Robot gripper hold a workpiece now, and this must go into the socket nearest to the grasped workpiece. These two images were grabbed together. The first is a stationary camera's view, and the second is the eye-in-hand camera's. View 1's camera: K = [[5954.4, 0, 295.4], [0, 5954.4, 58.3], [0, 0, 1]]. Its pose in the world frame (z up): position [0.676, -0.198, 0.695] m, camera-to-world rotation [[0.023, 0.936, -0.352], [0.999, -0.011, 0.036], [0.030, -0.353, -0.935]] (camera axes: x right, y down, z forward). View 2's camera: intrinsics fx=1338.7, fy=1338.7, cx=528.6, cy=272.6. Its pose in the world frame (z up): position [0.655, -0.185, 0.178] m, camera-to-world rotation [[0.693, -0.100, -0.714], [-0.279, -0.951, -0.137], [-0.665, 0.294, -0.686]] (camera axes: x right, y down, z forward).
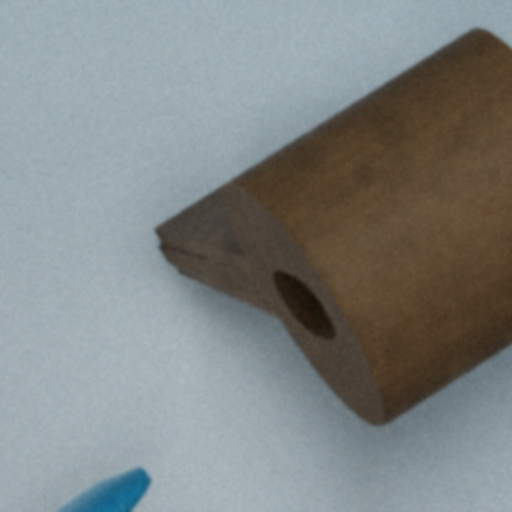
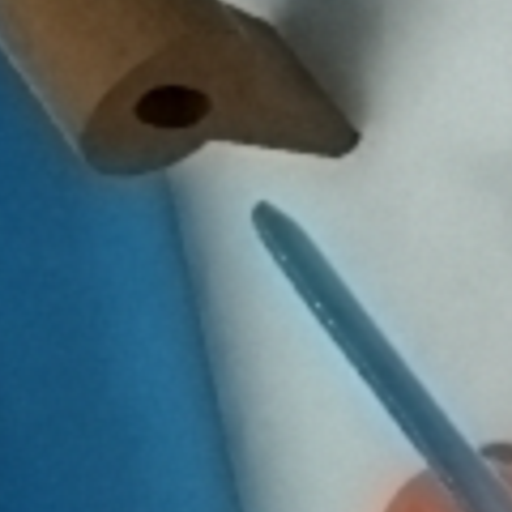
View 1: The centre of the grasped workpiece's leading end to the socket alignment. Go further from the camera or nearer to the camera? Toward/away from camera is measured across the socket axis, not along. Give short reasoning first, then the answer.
View 1: leading end at (144, 475), socket at (303, 305)
View 2: leading end at (261, 205), socket at (174, 107)
Let g be the gap along the axis, d the offset away from view 1's camera, and s the offset downward in view 1
s ≈ 6.4 mm
In view 1 it looks 24.8 mm out along the axis: 0.98 g + 0.2 d = 24.8
In view 2 it looks 1.6 mm across the axis (right is positive): 0.62 d + 0.78 s = 1.6
Solving: g = 26.4 mm, d = -5.5 mm
So: further
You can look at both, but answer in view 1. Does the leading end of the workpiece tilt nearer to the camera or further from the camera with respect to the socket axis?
further
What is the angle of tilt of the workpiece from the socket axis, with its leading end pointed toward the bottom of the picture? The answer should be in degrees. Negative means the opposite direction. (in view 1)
-3
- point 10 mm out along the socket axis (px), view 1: (229, 352)
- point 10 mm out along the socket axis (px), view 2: (208, 153)
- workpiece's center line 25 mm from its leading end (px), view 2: (356, 330)
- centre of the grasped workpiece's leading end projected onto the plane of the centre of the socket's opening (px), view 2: (165, 79)
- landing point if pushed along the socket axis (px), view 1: (343, 348)
